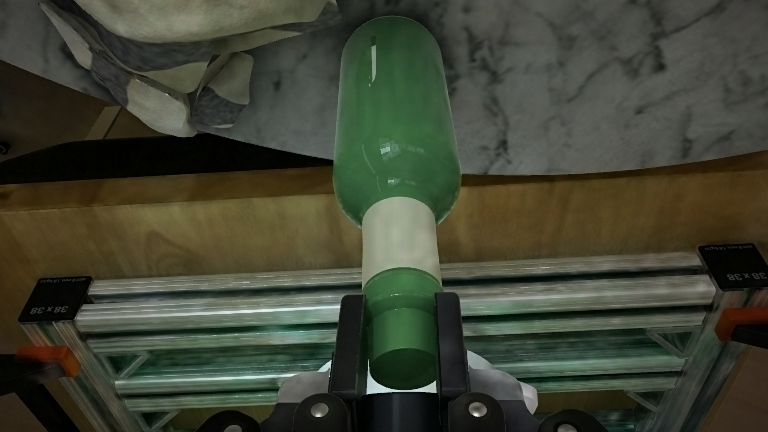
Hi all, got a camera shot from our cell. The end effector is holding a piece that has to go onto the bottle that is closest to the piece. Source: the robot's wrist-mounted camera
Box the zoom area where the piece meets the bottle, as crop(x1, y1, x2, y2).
crop(320, 282, 470, 432)
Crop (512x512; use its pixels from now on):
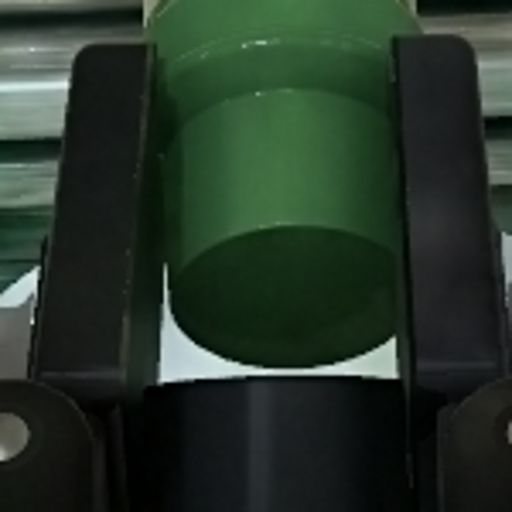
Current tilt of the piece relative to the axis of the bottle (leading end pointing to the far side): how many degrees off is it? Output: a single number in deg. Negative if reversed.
-27
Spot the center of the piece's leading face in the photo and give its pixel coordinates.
[277, 388]
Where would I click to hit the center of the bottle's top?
[293, 301]
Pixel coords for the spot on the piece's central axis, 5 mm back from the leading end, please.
[279, 457]
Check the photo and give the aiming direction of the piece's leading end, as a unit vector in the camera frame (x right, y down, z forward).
[-0.02, -0.93, 0.36]
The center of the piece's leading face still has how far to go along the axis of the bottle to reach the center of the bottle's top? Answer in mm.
7.9 mm
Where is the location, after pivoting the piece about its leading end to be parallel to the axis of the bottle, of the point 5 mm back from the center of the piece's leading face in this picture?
[280, 447]
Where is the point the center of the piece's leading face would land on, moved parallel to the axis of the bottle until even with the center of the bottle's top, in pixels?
[273, 302]
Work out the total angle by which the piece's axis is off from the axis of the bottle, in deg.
27 degrees
